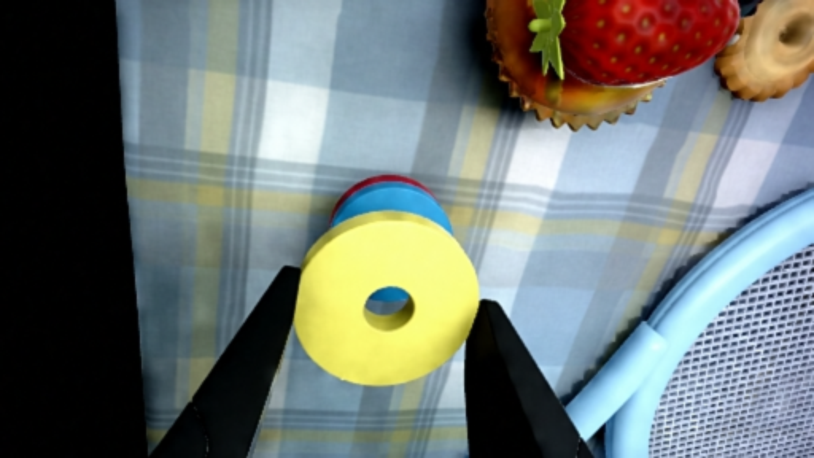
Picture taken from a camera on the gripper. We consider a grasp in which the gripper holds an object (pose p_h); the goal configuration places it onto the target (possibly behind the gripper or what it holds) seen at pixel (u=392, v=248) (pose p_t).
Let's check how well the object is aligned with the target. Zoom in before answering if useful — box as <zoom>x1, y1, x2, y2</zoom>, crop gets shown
<zoom>180, 50, 520, 390</zoom>
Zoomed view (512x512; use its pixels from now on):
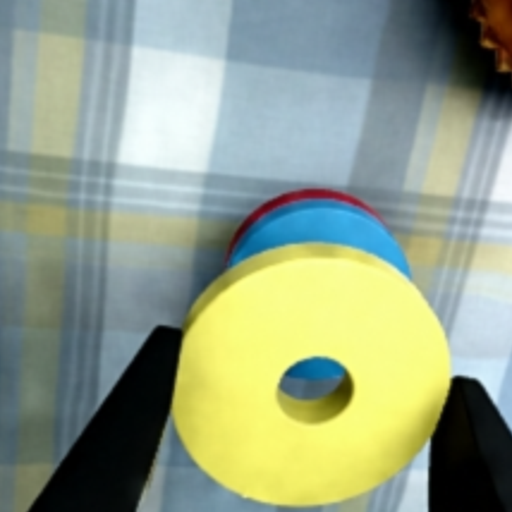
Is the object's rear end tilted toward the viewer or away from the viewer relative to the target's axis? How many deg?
Toward, 2°
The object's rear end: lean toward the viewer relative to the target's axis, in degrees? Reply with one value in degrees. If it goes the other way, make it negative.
2
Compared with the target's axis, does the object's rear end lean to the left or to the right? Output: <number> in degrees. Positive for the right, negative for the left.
2
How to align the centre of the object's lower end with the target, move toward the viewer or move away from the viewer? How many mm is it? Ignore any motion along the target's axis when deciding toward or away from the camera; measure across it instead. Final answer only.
Away, 9.3 mm
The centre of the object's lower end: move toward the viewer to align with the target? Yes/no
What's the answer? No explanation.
No
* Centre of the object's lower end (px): (309, 367)
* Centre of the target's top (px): (319, 298)
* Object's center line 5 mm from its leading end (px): (313, 382)
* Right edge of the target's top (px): (412, 278)
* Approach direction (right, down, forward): [-0.14, -0.38, 0.91]
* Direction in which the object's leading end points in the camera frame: [-0.17, -0.35, 0.92]
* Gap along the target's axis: 44.0 mm
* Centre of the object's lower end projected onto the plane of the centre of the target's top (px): (291, 267)
